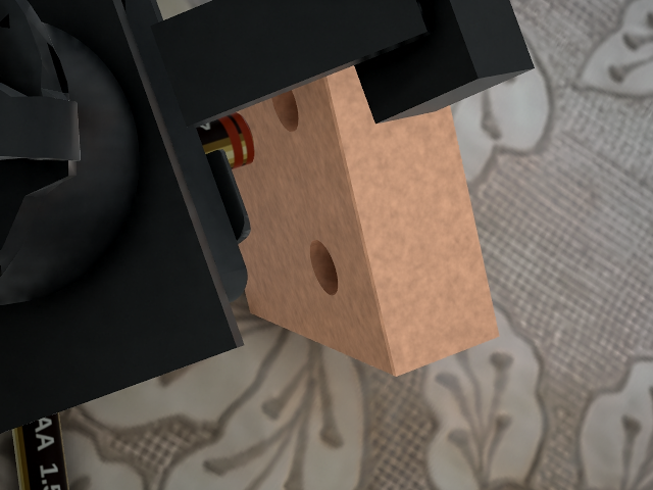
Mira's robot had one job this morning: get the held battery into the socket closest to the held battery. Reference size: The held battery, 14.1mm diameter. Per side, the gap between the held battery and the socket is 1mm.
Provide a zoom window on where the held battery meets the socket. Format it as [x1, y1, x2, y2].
[180, 50, 360, 230]
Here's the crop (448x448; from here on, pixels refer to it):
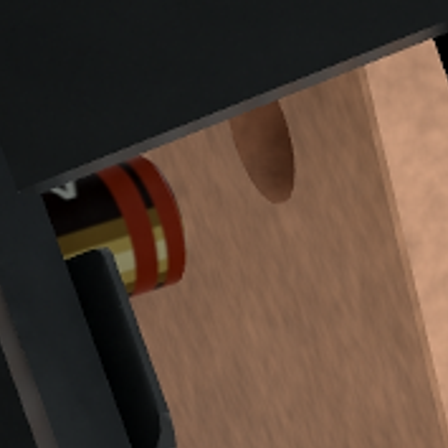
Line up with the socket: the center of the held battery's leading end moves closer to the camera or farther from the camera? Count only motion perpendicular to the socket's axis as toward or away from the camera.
Farther
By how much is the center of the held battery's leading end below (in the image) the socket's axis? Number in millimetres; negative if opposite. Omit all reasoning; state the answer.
6
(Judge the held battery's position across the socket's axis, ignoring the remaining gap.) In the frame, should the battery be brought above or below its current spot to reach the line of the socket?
Above
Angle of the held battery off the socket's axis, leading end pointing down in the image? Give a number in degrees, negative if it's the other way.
0
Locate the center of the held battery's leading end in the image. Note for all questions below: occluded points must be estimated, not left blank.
[162, 217]
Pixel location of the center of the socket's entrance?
[259, 132]
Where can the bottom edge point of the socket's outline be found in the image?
[282, 204]
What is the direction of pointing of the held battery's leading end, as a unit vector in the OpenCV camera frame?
[0.88, -0.31, 0.36]
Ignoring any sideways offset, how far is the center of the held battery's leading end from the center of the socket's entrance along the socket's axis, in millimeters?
15 mm
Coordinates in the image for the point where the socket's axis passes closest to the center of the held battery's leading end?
[136, 170]
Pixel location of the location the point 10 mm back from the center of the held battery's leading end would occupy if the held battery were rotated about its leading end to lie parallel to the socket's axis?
[77, 244]
